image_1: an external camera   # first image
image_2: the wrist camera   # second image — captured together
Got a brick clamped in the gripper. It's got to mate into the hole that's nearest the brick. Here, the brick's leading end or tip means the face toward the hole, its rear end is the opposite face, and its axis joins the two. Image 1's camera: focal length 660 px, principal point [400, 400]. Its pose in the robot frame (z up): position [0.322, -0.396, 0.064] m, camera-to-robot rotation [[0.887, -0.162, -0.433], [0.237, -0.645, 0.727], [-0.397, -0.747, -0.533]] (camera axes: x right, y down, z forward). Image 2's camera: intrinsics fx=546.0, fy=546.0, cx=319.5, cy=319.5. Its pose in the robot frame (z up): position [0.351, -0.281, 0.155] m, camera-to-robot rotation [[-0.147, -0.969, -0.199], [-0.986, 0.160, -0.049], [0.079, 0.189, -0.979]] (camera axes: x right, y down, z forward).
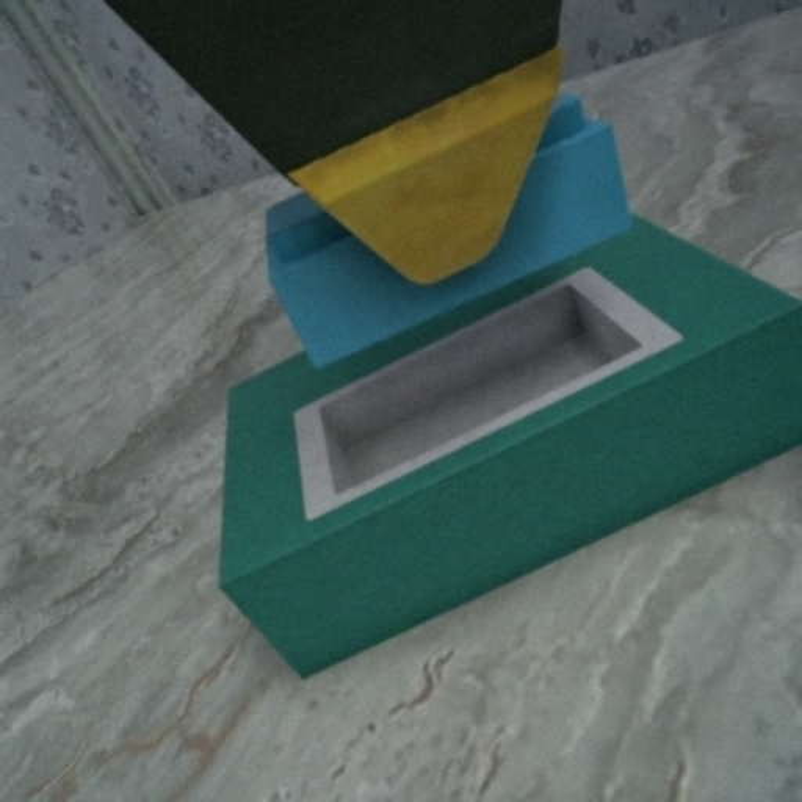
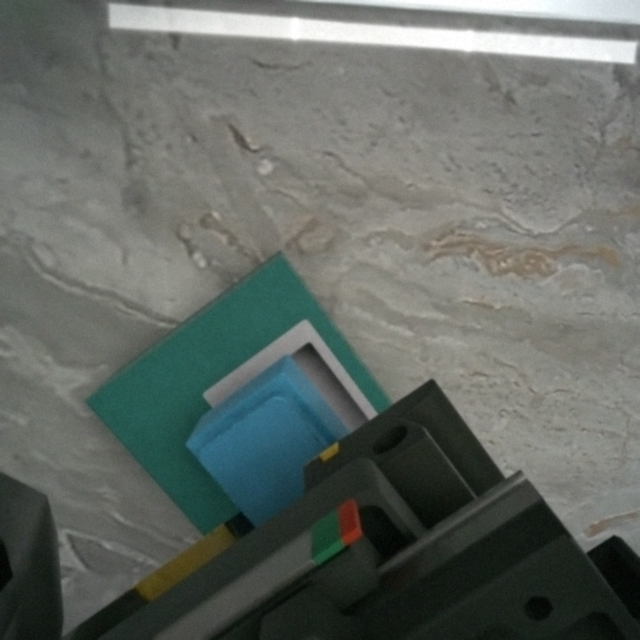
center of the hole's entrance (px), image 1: [462, 380]
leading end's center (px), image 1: [452, 275]
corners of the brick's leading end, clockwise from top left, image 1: [304, 313], [563, 197], [635, 227], [314, 370]
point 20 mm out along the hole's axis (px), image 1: [428, 304]
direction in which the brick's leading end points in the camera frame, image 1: [0.36, 0.80, 0.48]
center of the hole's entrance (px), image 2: [326, 449]
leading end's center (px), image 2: [311, 469]
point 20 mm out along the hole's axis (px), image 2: [332, 477]
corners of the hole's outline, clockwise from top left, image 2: [222, 403], [309, 340], [423, 491], [341, 548]
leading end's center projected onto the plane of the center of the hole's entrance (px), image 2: [307, 438]
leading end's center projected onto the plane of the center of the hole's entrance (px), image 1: [487, 360]
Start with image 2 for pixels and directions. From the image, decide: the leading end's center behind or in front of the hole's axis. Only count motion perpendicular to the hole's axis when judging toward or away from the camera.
in front
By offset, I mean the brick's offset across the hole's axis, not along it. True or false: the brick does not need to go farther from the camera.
False
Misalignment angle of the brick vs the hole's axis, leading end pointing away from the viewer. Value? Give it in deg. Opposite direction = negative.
1.2
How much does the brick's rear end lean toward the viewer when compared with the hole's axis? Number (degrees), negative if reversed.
1.2
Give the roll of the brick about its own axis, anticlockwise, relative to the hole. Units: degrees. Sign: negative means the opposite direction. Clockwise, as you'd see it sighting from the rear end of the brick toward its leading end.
1.1
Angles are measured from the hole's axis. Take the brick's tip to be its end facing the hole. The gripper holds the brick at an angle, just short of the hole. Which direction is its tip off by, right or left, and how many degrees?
Right, 4.4 degrees
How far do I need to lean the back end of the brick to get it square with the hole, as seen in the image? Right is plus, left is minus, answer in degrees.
4.4°
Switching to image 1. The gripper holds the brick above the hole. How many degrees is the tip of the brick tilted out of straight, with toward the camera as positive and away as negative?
+3.7°
